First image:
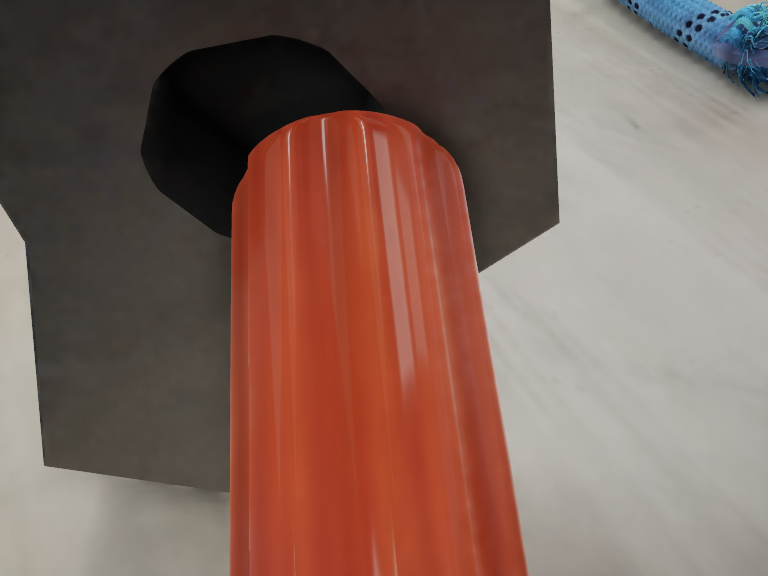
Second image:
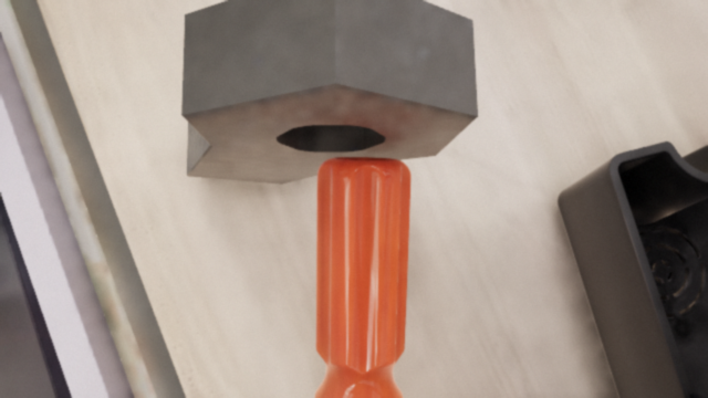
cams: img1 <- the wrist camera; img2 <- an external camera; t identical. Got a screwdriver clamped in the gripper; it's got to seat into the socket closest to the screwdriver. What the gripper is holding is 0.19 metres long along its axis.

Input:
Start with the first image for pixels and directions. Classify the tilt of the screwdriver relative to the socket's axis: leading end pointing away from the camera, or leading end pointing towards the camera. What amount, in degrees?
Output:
15° towards
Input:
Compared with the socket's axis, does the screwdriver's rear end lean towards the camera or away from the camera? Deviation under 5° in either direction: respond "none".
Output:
away
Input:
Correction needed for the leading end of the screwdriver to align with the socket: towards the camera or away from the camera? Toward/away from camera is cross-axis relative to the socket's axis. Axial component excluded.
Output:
away
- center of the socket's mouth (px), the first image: (267,149)
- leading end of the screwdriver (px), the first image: (345,170)
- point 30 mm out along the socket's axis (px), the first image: (255,306)
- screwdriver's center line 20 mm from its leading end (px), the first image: (356,303)
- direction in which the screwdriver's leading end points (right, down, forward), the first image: [-0.09, -0.86, 0.51]
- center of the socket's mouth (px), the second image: (331,140)
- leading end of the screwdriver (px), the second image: (364,158)
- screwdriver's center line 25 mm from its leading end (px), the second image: (362,236)
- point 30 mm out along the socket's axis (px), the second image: (332,237)
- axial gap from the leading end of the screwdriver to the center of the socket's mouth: 5.4 mm
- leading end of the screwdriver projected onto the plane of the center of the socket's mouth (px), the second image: (363,141)
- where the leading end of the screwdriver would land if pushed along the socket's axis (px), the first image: (344,146)
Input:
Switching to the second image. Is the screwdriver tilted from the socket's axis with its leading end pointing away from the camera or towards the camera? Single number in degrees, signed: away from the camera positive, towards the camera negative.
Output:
-16
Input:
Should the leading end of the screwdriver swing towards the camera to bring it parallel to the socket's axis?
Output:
no
